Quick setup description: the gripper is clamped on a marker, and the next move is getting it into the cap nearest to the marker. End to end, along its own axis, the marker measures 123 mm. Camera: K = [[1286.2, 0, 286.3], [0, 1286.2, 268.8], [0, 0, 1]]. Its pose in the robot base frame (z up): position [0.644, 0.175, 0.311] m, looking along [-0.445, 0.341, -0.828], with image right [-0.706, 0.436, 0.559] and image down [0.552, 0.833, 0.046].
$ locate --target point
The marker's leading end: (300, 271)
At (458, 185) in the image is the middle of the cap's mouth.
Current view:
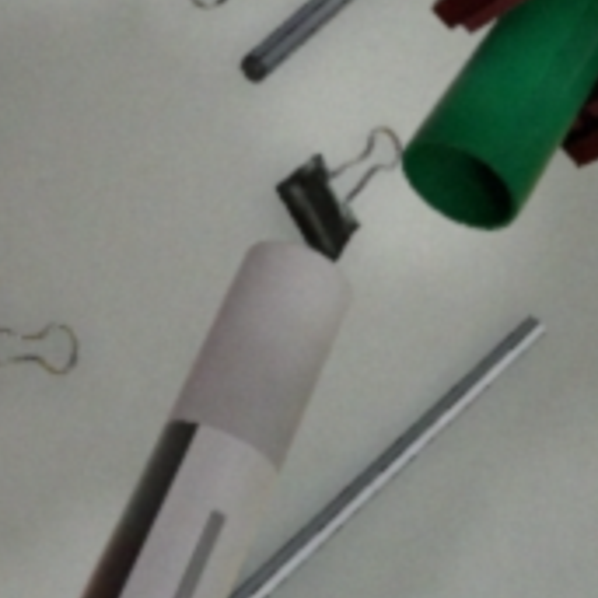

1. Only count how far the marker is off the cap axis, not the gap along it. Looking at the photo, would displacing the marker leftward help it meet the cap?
No
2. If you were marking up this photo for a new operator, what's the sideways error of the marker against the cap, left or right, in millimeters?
Left, 9.9 mm
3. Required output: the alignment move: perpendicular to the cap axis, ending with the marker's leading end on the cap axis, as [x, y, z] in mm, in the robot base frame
[-2.6, 7.8, 5.4]
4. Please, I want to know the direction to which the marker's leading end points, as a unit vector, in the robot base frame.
[-0.91, -0.35, -0.22]
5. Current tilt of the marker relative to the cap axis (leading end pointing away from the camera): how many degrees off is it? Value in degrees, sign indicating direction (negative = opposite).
2
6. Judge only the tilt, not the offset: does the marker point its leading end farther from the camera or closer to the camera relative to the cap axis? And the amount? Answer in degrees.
Farther, 2°
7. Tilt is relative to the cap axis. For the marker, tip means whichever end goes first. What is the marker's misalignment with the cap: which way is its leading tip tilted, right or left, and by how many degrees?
Left, 9 degrees
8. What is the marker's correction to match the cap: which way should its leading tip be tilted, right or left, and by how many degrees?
Right, 9 degrees
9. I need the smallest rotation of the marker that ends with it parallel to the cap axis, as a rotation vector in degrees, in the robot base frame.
[-1, 7, -7]
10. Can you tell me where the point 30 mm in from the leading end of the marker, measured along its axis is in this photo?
(196, 504)
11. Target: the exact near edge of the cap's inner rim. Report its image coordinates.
(478, 158)
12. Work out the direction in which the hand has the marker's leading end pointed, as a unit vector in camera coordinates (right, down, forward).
[0.37, -0.81, 0.47]
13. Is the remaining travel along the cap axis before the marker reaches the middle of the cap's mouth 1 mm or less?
No
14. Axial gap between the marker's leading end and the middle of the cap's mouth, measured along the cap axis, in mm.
21.2 mm
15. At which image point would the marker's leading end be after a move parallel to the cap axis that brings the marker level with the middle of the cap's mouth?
(390, 142)
